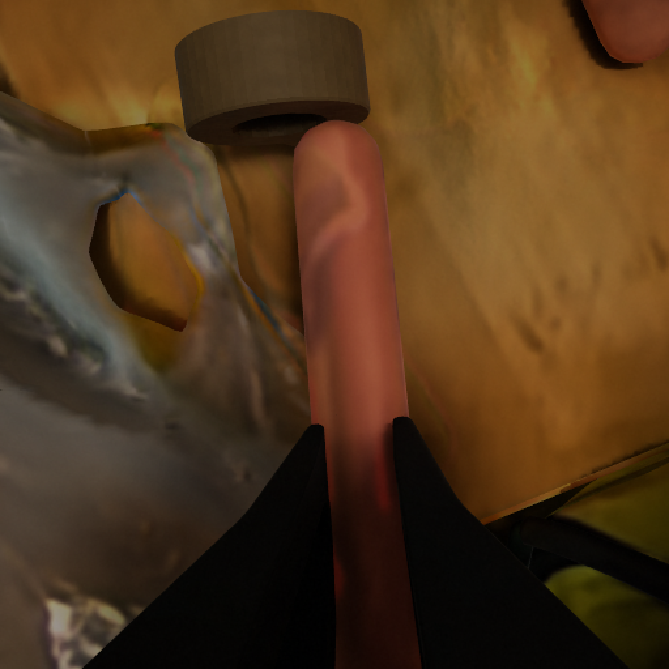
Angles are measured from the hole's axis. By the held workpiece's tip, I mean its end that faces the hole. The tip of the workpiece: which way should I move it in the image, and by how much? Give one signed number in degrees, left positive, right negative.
2°
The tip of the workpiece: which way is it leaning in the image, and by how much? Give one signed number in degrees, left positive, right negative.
-2°
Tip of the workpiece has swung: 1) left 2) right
2
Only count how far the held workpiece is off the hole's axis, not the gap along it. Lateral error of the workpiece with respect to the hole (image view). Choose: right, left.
Right
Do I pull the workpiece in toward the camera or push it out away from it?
Push it out away from the camera, 3.2 mm.
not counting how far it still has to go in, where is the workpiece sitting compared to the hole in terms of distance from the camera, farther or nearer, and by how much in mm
nearer, 3.2 mm
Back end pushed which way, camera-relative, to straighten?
Away from the camera.
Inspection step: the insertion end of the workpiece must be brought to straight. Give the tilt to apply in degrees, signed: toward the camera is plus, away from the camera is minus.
16°
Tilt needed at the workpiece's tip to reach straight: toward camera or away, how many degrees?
Toward, 16°
